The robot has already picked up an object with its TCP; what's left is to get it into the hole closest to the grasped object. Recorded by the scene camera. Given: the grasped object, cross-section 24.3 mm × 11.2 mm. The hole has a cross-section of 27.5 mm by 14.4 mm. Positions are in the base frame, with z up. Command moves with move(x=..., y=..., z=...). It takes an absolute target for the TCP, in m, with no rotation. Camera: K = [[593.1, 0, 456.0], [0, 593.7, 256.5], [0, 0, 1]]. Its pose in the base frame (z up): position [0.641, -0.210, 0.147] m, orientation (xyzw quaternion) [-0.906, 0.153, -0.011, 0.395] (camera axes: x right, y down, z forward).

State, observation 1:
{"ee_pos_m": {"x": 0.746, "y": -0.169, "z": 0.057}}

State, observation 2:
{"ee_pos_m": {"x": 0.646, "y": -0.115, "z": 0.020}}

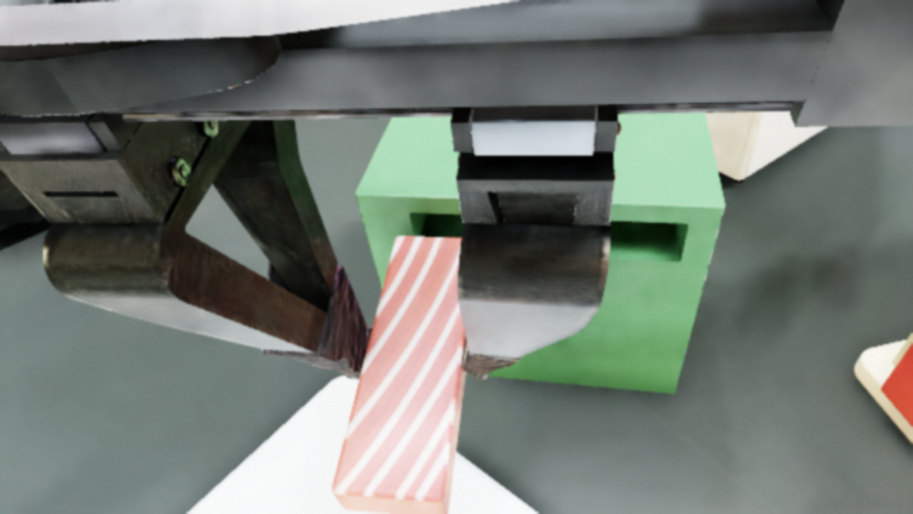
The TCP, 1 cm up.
move(x=0.646, y=-0.115, z=0.030)
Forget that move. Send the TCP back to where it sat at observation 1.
move(x=0.746, y=-0.169, z=0.057)
